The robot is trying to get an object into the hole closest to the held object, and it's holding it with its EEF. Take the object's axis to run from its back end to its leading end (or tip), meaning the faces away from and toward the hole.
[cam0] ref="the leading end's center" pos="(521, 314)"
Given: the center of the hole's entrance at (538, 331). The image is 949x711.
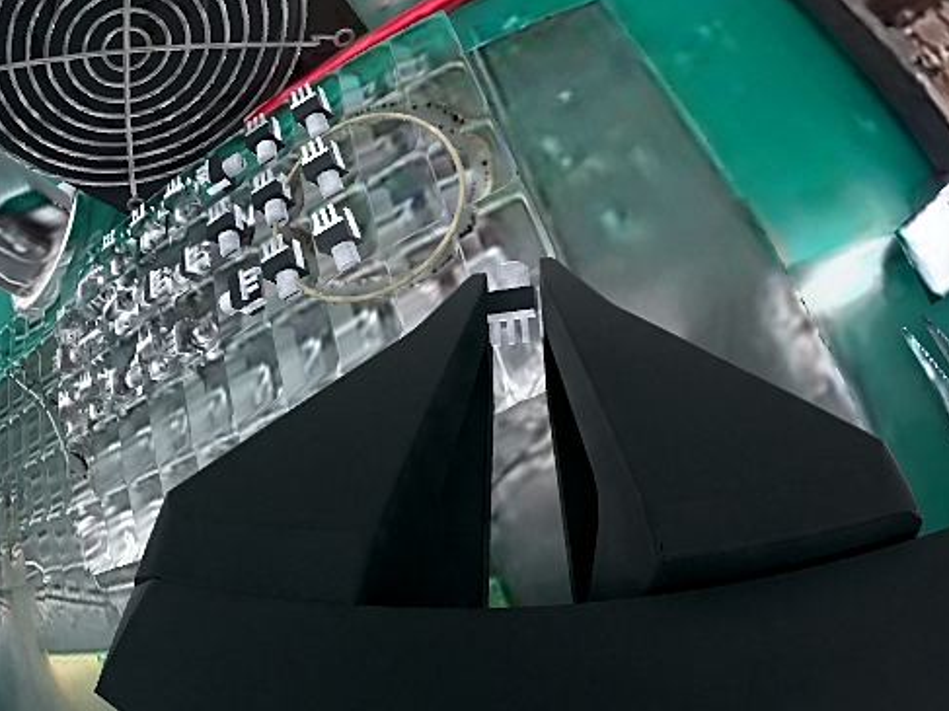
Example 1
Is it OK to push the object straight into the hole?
Yes. It's lined up and straight, so push it straight in.

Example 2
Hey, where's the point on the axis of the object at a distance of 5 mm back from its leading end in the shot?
(514, 307)

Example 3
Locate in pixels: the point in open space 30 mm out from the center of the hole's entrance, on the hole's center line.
(498, 291)

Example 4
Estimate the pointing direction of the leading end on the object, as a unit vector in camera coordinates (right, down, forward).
[0.24, 0.29, 0.93]

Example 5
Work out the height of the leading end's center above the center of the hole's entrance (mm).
11 mm

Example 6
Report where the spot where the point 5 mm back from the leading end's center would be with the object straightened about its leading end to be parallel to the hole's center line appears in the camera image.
(514, 308)

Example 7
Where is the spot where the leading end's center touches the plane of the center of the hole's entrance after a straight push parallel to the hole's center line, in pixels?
(533, 326)

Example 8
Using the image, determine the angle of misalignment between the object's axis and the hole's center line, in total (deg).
1.4°
